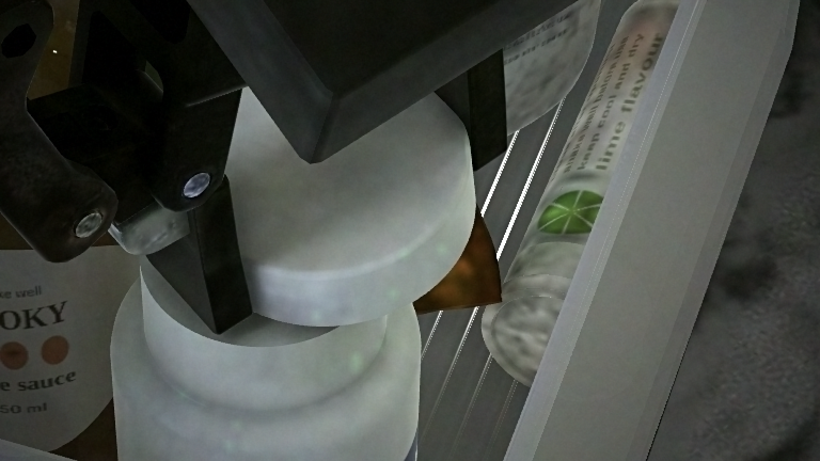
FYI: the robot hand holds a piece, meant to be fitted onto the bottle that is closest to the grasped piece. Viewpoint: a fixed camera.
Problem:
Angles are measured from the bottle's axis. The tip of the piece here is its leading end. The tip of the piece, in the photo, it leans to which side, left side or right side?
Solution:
right

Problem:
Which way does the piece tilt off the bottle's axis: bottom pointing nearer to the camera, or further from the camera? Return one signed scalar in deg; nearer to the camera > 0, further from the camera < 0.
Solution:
-3

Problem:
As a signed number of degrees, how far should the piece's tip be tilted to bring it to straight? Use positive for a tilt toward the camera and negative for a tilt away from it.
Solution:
+3°

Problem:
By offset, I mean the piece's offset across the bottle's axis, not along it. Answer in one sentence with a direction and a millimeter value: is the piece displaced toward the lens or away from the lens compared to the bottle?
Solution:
It is displaced 4.8 mm away from the lens.

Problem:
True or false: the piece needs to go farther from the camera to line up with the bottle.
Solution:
False

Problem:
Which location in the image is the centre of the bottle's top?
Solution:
(263, 249)

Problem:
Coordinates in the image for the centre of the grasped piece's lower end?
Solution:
(332, 211)

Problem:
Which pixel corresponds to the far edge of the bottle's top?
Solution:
(263, 156)

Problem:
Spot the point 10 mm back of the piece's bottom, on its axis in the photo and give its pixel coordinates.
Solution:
(326, 173)

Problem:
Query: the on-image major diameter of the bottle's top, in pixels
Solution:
249

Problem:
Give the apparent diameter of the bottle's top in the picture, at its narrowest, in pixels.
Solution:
188

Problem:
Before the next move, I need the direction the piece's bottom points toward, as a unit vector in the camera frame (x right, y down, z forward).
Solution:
[0.08, 0.60, 0.79]

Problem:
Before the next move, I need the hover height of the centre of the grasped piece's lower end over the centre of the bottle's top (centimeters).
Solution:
0.38

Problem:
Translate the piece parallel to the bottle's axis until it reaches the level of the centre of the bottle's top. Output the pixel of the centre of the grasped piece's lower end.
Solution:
(332, 226)
